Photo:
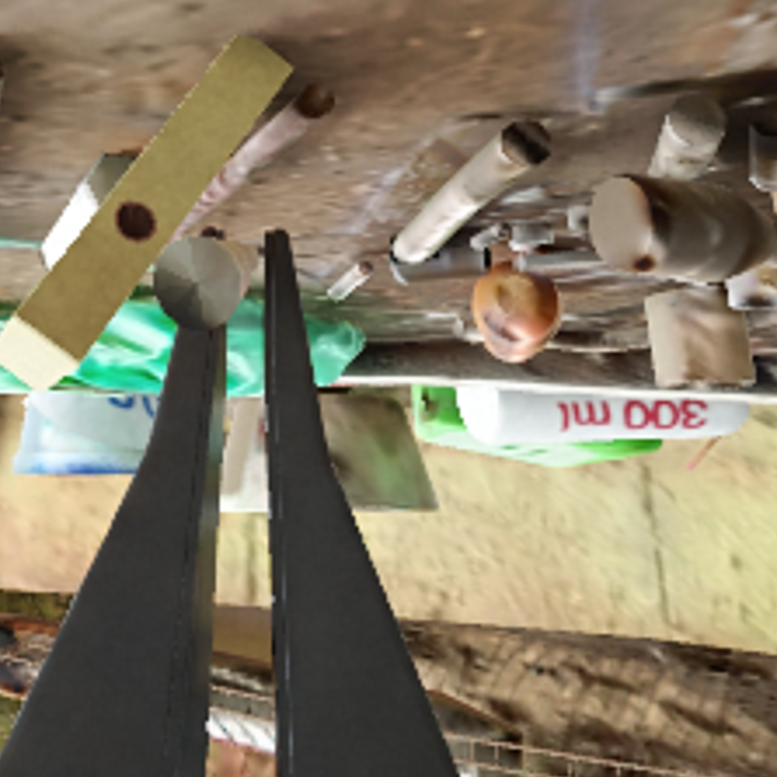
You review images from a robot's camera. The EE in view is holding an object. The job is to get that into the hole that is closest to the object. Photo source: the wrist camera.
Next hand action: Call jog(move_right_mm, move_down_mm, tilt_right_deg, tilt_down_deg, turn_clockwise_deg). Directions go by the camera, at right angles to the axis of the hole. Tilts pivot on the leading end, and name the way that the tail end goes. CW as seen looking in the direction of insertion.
jog(-15.4, -8.2, 22, -16, 0)
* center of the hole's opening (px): [135, 221]
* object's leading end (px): [242, 259]
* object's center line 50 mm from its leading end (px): [227, 267]
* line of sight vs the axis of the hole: 22 degrees
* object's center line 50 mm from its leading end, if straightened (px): [401, 151]
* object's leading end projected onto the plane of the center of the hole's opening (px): [219, 275]
